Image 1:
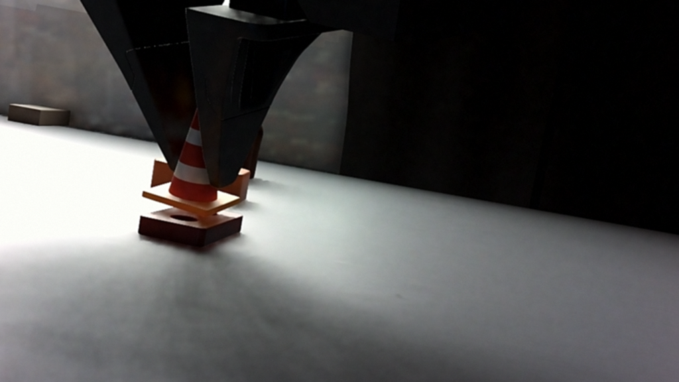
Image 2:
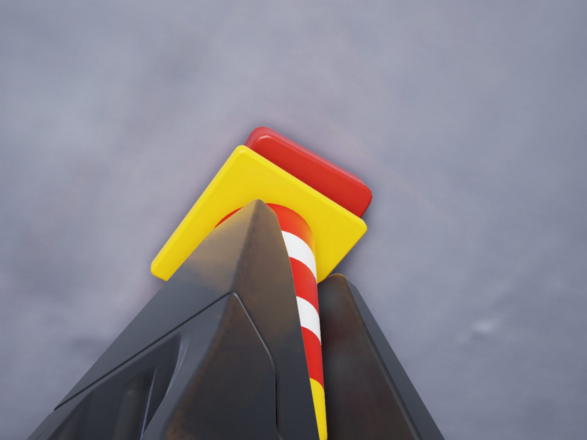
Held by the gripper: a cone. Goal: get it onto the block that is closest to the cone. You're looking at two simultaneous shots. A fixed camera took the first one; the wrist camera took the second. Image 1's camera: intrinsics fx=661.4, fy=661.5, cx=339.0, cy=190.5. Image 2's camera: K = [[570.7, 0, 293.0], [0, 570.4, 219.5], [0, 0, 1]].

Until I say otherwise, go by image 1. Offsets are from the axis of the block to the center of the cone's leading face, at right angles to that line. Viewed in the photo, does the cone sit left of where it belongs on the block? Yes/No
Yes
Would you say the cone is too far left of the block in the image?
Yes
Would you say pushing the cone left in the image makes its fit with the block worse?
Yes
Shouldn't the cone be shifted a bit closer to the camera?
Yes
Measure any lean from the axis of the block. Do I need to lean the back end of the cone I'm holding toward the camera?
No.
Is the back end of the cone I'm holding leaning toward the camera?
Yes.
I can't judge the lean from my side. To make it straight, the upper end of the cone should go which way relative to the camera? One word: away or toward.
away
